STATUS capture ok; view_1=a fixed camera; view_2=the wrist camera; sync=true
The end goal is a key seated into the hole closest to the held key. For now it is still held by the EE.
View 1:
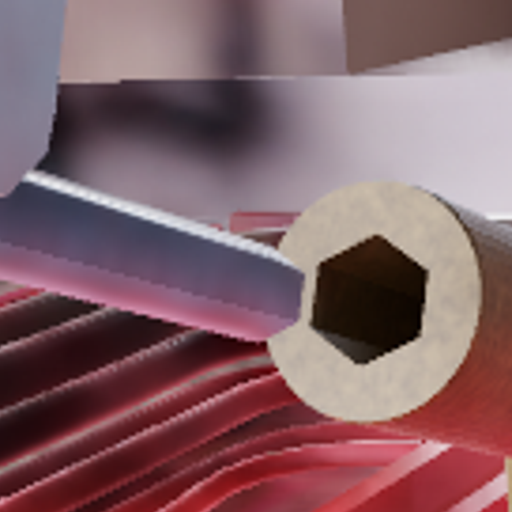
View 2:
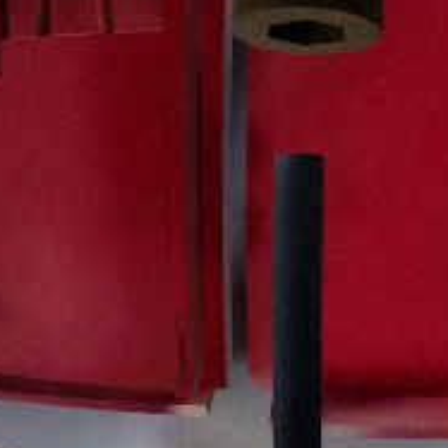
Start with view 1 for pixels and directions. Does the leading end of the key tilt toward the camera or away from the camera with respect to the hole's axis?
Away
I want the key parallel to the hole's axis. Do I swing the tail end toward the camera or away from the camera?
Away
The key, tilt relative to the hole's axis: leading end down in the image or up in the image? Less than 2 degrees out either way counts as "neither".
neither
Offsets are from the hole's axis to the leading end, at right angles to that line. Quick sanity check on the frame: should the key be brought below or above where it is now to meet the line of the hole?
Above
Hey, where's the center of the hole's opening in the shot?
(368, 299)
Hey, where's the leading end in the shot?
(265, 294)
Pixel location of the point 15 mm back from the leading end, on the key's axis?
(145, 259)
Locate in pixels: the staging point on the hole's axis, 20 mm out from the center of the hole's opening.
(223, 251)
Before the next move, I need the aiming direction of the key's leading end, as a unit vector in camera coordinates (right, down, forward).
[0.52, 0.19, 0.84]
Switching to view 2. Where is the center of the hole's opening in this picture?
(306, 33)
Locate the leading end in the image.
(299, 156)
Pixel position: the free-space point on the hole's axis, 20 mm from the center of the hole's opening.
(299, 210)
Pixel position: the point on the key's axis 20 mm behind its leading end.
(299, 335)
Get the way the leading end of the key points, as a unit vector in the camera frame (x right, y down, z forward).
[0.00, -1.00, 0.06]
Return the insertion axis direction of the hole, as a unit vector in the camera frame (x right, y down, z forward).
[0.03, -1.00, 0.07]
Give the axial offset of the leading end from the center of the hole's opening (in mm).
13.9 mm
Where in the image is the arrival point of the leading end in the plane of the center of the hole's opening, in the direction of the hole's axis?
(304, 38)
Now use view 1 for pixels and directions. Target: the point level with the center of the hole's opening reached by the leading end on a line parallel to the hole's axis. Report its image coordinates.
(362, 324)
